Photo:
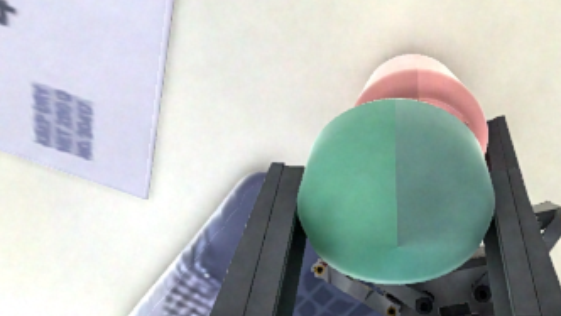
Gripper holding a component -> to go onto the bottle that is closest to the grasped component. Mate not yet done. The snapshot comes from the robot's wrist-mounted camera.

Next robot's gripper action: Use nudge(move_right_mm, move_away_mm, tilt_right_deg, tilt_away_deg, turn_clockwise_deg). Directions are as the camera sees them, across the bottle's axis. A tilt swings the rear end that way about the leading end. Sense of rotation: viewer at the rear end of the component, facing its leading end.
nudge(10.3, 0.6, 0, -12, 0)
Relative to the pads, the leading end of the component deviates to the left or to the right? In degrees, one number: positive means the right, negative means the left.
0
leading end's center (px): (397, 174)
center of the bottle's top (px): (419, 158)
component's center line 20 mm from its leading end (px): (397, 205)
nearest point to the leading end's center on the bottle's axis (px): (421, 174)
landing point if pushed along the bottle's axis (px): (398, 158)
